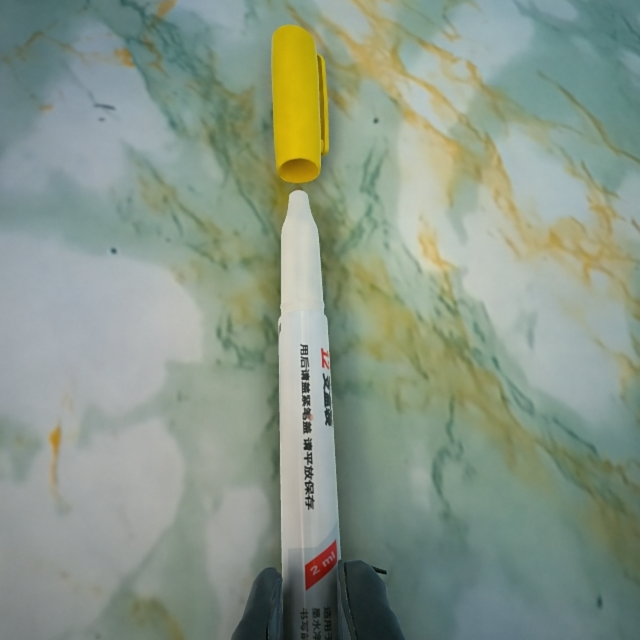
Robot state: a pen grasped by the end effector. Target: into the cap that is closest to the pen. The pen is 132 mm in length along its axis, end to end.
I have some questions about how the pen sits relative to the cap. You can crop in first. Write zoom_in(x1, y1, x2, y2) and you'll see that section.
zoom_in(160, 70, 410, 320)
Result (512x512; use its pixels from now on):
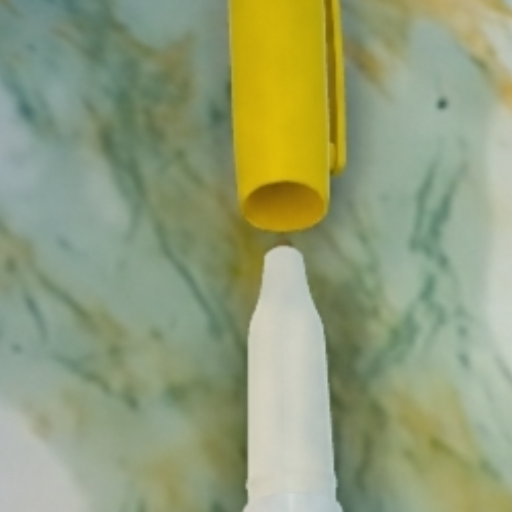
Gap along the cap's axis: 8.5 mm
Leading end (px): [282, 238]
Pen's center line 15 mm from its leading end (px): [287, 356]
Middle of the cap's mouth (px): [284, 207]
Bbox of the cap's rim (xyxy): [244, 182, 323, 230]

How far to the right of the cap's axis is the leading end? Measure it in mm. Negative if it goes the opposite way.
-0.3

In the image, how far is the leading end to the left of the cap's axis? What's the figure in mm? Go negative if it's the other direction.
0.3
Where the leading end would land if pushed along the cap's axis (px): [280, 174]

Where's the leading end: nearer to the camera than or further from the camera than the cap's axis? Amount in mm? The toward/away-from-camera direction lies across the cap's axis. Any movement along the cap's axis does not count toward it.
6.1 mm nearer
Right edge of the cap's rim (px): [323, 206]
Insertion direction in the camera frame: [-0.05, -0.93, 0.36]
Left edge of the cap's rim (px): [244, 208]
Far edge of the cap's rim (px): [285, 230]
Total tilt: 1°
